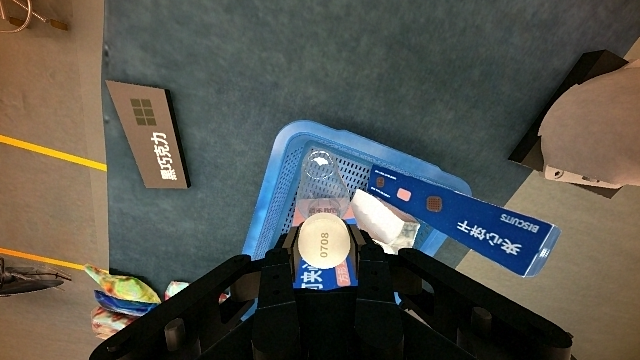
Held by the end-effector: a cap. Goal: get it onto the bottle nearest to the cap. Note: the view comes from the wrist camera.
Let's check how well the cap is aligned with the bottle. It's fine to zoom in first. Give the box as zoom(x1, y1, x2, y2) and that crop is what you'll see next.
zoom(280, 170, 380, 270)
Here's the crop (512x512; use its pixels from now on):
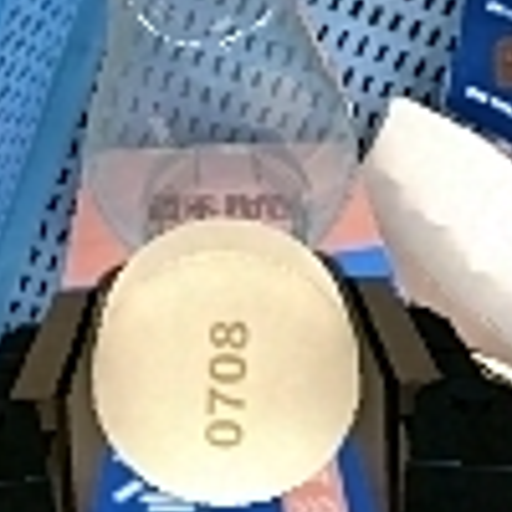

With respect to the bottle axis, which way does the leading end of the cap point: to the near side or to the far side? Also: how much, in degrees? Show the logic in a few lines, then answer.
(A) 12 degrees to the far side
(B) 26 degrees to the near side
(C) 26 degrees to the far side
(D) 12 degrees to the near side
If it were straight, the cap would be seen about 37° from end-on
It's seen about 25° from end-on
Its back end leans 37 - 25 = 12° to the near side, so its leading end points to the far side
=> A

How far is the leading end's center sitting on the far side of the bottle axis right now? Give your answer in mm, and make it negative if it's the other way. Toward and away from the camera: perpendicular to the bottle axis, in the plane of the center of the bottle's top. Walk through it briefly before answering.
Leading end at (224, 331), bottle at (230, 248)
Gap along the axis ≈ 37.0 mm
Pushed straight on, it lands at (215, 203)
Its miss has a component of 46.1 px to the near side
Scale that way ≈ 4.73 px/mm
Offset = 46.1 / 4.73 = 9.7 mm
=> -9.7

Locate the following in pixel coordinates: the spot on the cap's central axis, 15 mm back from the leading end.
(226, 380)

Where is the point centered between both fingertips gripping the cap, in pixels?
(225, 362)

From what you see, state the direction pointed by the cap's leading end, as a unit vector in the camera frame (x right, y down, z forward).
[0.00, -0.16, 0.99]

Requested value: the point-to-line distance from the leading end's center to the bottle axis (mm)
10.0 mm
